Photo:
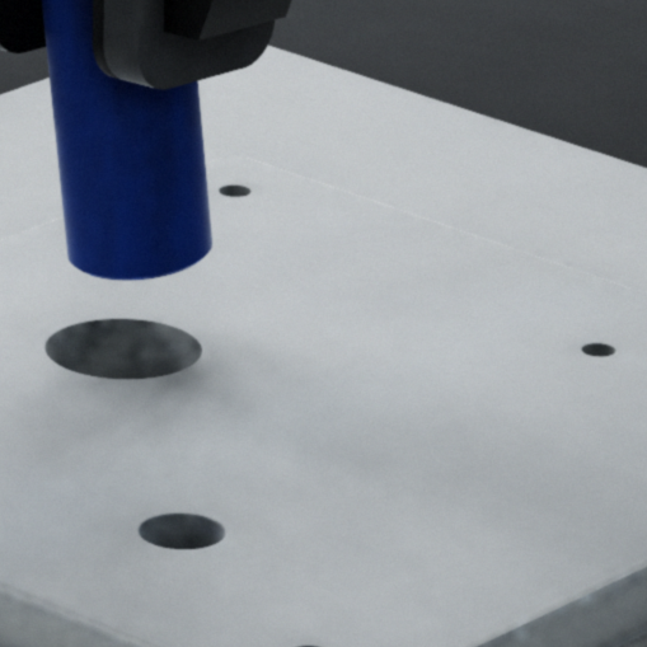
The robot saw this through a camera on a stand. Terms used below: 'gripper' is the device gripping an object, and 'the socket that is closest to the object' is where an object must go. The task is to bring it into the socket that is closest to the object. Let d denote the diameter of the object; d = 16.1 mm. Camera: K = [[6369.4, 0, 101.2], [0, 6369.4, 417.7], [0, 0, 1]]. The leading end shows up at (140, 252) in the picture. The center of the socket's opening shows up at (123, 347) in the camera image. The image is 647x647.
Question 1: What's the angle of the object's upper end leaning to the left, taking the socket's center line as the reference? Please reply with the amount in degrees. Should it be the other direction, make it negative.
6

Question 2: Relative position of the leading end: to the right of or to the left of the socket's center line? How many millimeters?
right, 2 mm

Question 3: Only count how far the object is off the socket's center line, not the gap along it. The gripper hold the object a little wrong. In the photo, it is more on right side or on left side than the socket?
Right side

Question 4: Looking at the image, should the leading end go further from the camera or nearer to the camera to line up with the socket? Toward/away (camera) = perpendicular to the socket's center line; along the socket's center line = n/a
nearer

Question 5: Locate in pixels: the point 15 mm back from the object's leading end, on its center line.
(128, 127)

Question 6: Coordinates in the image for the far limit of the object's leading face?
(140, 224)

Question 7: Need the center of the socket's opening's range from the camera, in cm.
70.7 cm

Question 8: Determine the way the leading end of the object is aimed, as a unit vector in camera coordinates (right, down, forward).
[0.09, 0.91, 0.42]

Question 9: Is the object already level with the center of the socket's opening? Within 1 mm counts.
no

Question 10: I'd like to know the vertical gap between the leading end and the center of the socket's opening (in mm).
10 mm

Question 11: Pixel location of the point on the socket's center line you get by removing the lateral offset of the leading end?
(125, 263)

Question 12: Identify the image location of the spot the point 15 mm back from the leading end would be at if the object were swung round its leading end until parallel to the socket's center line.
(143, 125)

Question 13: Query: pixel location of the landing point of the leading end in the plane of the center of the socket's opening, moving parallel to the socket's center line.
(138, 337)
